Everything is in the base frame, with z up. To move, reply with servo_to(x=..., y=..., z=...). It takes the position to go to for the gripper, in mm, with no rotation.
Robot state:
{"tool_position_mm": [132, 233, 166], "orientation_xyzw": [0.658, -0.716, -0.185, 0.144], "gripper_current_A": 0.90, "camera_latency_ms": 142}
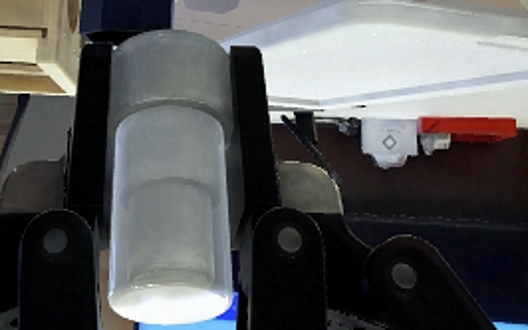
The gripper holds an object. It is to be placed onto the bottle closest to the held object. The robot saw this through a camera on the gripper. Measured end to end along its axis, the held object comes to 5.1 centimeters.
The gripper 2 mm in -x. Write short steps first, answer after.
Now at [132, 233, 166]
Move by [-2, 0, 0]
x: 132 - 2 = 130
y: 233 + 0 = 233
z: 166 + 0 = 166
So: servo_to(x=130, y=233, z=166)
